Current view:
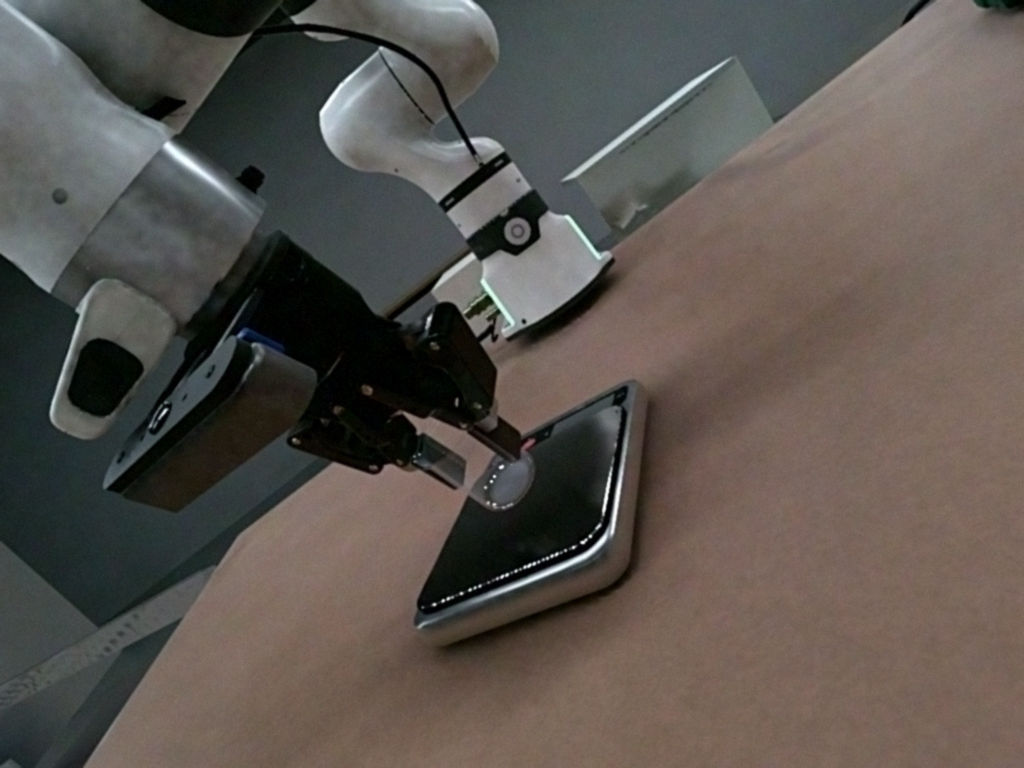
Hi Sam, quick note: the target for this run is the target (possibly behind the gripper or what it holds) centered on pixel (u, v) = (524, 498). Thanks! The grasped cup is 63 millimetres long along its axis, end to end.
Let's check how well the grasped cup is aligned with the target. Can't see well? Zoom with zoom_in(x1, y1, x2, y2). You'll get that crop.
zoom_in(300, 350, 710, 760)
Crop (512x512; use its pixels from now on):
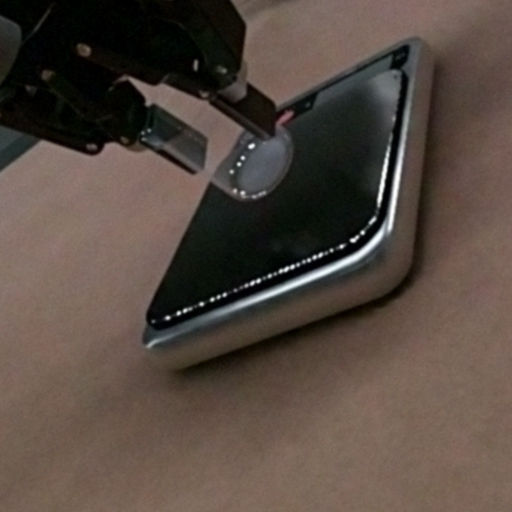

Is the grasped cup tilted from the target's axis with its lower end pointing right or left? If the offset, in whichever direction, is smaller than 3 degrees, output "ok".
Right

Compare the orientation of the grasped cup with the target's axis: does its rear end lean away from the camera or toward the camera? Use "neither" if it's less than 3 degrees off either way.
Toward
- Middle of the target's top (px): [280, 185]
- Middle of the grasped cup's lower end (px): [263, 166]
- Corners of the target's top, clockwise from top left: [221, 154], [407, 58], [376, 235], [133, 333]
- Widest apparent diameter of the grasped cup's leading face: 80 px
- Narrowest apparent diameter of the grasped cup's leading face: 46 px
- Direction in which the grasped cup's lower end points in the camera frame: [0.66, 0.57, 0.49]
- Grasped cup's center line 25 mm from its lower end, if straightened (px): [234, 130]
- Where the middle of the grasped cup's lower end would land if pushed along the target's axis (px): [279, 185]
